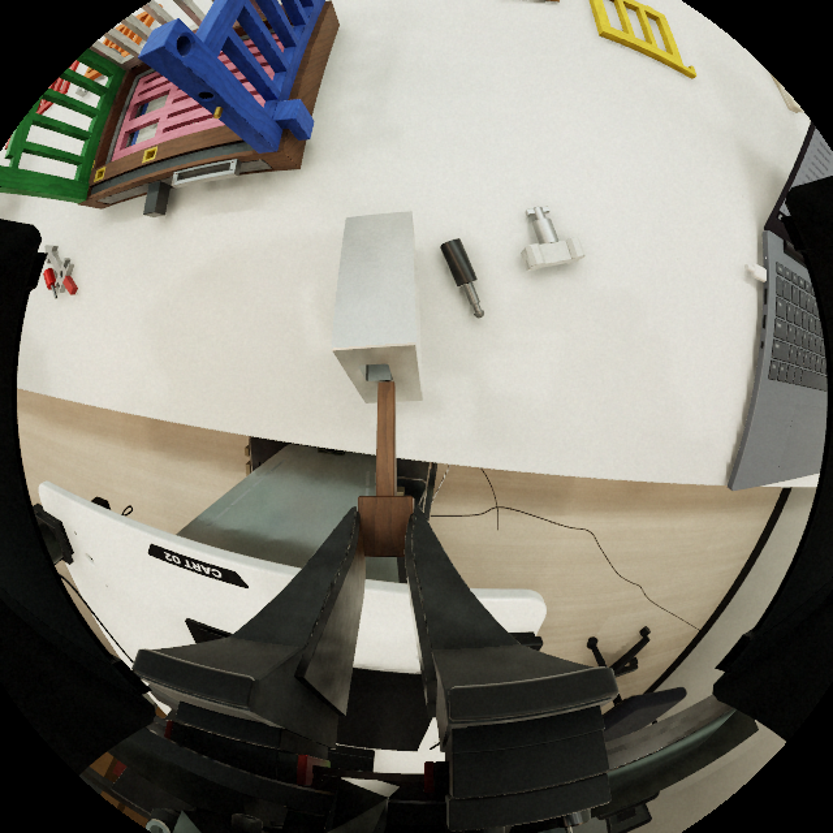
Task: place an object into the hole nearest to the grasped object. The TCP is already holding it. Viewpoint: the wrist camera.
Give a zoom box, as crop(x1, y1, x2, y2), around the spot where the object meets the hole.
crop(310, 340, 460, 490)
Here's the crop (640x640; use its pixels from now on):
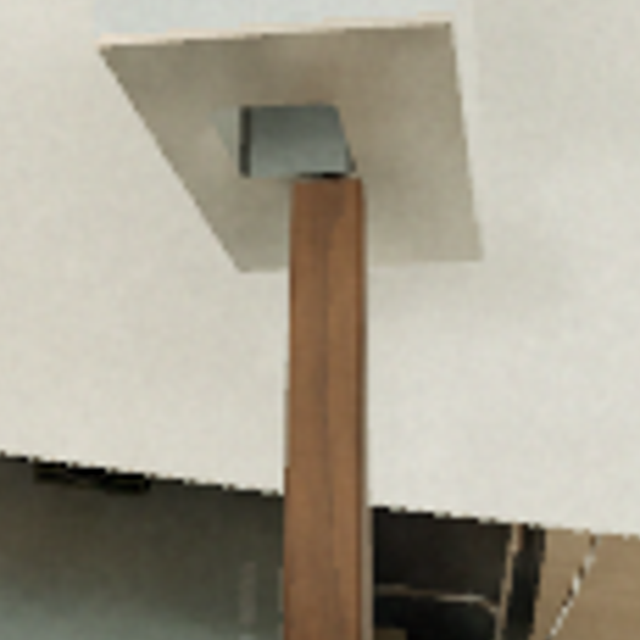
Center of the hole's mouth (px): (284, 142)
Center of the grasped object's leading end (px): (330, 188)
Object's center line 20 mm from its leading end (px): (328, 420)
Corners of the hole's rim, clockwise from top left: (205, 110), (334, 101), (357, 171), (240, 177)
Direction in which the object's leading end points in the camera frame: [-0.02, -0.96, 0.27]
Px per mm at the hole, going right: 12.5
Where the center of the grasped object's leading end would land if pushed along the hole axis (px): (330, 178)
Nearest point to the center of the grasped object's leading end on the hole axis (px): (284, 153)

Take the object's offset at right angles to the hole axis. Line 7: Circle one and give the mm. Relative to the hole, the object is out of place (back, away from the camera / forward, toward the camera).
Back, away from the camera, 8 mm

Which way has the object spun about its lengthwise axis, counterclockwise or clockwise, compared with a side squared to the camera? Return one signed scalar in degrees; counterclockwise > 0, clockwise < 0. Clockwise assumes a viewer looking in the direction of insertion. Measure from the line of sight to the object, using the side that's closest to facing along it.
+6
